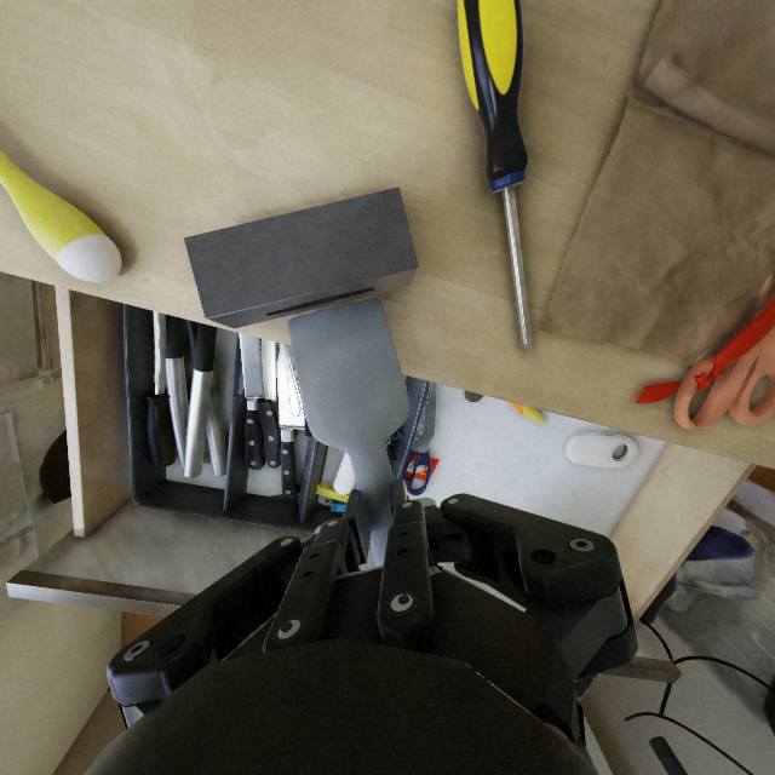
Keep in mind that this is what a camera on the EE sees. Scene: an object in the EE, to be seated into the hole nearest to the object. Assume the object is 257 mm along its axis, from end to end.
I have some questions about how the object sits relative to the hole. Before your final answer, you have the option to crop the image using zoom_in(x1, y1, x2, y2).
zoom_in(150, 250, 470, 570)
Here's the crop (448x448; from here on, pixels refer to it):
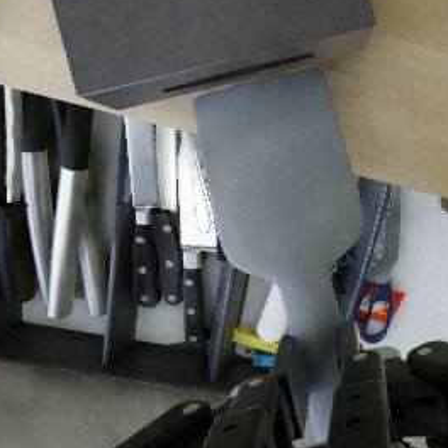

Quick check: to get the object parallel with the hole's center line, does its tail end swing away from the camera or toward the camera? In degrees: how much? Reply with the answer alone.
away, 6 degrees

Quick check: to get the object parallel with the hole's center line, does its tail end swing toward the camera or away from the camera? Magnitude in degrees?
away, 6 degrees

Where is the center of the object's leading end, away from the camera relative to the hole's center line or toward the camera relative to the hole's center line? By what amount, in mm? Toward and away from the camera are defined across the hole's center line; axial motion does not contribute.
Unclear from this view: probably between 3 mm away and 13 mm away. A closer look or another angle would help.

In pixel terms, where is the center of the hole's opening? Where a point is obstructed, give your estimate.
(239, 72)

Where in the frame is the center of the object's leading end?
(256, 81)

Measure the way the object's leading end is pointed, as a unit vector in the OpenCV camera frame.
[-0.25, -0.97, 0.07]

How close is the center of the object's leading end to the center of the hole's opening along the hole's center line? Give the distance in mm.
3 mm

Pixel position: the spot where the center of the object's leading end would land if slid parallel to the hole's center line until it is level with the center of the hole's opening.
(254, 74)

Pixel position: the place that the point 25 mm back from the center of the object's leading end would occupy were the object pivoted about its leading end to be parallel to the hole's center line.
(271, 141)

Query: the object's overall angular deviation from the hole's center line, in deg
6 degrees
